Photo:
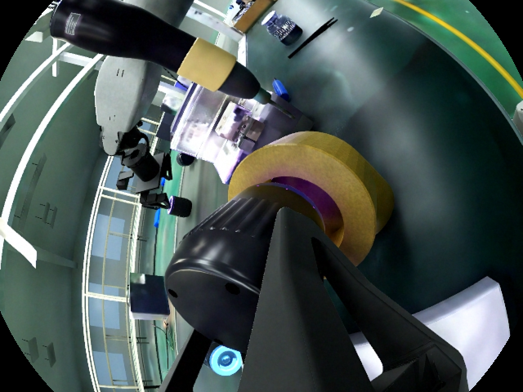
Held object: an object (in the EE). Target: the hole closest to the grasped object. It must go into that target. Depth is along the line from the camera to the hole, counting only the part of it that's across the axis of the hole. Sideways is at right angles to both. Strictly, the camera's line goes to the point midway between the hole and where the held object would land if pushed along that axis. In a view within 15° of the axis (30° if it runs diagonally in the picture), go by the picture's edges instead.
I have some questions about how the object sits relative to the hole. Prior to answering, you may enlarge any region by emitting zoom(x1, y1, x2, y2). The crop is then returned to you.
zoom(190, 90, 460, 360)
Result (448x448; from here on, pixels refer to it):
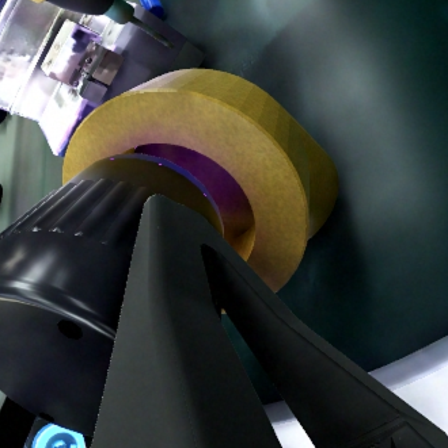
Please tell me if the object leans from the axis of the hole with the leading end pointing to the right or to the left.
left
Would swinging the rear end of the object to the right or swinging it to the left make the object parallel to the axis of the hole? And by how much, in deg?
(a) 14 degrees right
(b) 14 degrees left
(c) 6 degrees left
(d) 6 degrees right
c
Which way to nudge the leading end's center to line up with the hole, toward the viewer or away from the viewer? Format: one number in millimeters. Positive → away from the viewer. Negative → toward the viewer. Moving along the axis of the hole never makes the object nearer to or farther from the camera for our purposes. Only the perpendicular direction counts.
-4.5
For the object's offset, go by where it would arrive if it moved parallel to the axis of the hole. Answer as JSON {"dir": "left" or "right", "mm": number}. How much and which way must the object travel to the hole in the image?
{"dir": "right", "mm": 7.0}
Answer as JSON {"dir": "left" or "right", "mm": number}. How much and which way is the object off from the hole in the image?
{"dir": "left", "mm": 7.0}
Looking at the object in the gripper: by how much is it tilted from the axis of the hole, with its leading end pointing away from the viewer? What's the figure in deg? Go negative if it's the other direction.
12
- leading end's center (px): (140, 231)
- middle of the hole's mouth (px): (170, 223)
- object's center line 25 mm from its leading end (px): (117, 274)
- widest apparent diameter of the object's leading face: 163 px
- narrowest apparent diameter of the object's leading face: 137 px
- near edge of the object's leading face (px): (182, 165)
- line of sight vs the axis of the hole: 41 degrees
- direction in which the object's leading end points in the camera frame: [0.31, -0.35, 0.89]
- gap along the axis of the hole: 7.7 mm
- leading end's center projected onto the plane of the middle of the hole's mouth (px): (149, 219)
